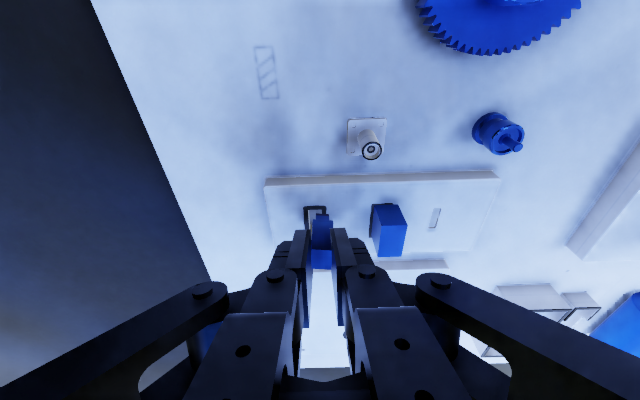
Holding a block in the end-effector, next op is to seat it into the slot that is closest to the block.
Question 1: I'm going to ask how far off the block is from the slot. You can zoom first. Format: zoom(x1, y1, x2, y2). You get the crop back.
zoom(260, 180, 370, 290)
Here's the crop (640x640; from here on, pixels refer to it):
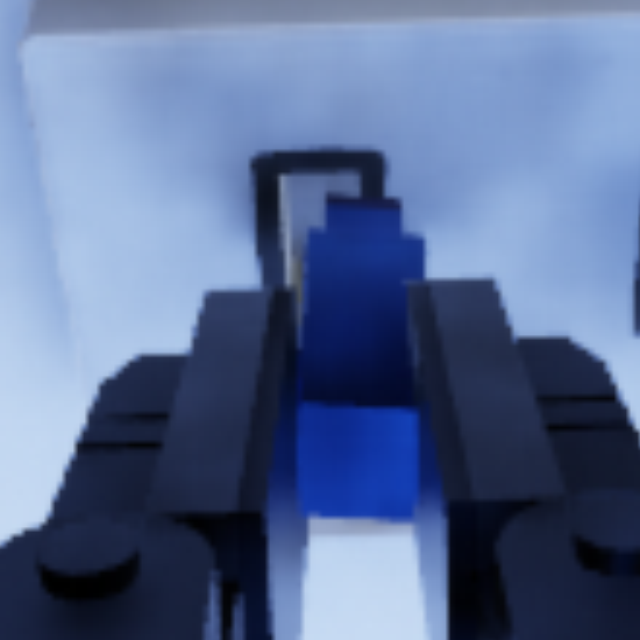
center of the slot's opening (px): (323, 255)
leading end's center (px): (355, 290)
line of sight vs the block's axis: 29 deg
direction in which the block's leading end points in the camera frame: [0.00, -0.38, 0.93]
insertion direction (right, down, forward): [-0.01, -0.57, 0.82]
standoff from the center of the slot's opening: 7.1 mm
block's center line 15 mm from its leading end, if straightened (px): (358, 414)
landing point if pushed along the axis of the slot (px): (354, 238)
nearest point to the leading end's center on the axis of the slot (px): (322, 306)
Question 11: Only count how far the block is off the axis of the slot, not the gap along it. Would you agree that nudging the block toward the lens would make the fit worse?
Yes
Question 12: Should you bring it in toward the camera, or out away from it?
Out away from it
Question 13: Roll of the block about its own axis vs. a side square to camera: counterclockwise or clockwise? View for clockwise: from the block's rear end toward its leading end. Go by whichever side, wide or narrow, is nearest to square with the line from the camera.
clockwise
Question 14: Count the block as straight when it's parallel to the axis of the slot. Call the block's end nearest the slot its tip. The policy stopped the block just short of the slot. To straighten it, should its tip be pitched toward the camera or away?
Its tip should be pitched toward the camera.
